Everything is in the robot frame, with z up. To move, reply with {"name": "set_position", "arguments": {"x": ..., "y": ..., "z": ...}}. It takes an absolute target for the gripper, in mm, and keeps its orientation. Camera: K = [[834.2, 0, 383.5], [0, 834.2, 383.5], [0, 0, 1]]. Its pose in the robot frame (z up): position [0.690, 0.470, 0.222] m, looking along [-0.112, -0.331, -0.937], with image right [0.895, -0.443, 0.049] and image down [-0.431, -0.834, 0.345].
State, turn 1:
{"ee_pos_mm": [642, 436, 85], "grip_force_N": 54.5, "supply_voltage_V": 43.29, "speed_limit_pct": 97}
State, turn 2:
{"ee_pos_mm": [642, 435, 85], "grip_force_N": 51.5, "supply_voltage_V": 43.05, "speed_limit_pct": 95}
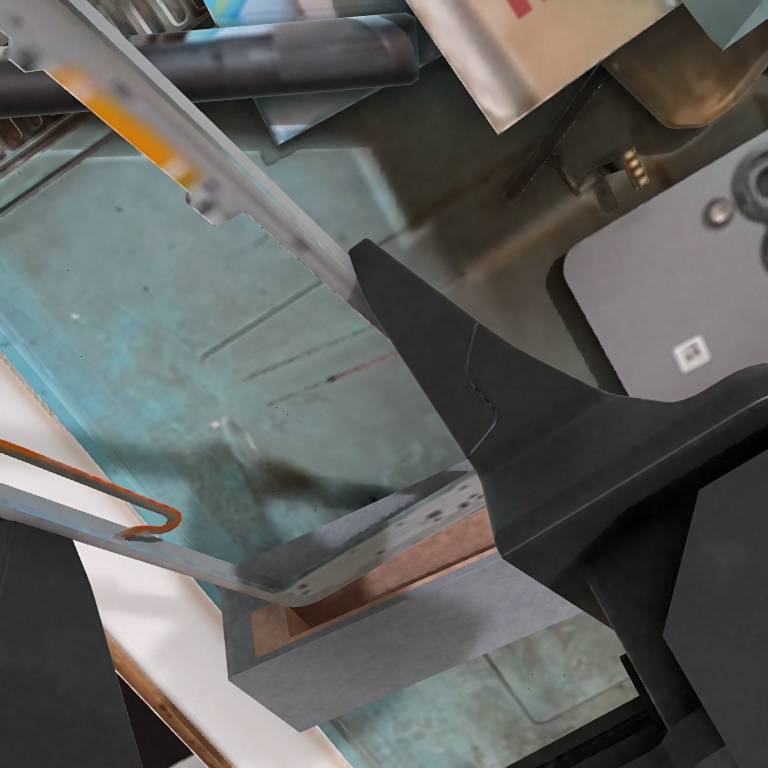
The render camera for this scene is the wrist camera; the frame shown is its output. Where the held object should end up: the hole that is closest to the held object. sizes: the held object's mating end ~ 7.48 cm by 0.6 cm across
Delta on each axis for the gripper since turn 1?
[0, -1, 0]
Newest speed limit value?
95%
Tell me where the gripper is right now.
[642, 435, 85]
